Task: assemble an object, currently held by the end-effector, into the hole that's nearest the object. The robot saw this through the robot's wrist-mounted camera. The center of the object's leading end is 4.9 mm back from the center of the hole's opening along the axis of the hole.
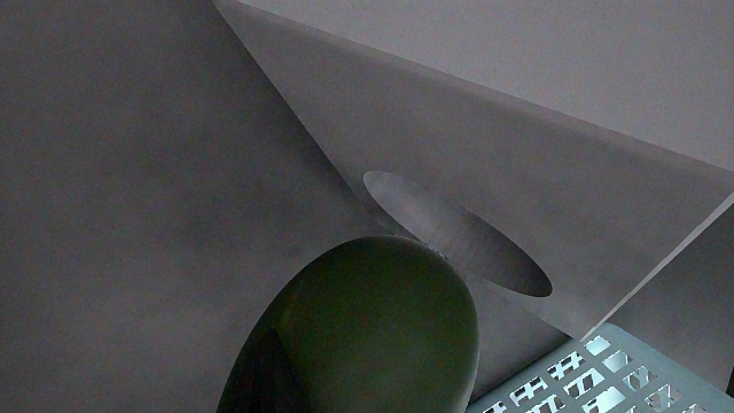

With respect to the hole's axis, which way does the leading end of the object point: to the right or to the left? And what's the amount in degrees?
0 degrees
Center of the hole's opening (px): (450, 236)
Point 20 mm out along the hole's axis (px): (412, 293)
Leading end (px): (434, 250)
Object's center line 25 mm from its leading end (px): (389, 319)
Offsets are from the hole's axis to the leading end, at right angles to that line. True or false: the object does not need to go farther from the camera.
True
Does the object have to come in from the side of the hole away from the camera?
Yes
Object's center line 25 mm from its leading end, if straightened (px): (389, 319)
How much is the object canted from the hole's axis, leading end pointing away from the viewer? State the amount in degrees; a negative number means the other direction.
-5
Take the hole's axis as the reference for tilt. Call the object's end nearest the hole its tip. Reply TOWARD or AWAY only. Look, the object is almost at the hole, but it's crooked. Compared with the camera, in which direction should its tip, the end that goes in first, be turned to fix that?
AWAY
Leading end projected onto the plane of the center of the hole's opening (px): (442, 237)
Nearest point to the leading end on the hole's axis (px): (441, 249)
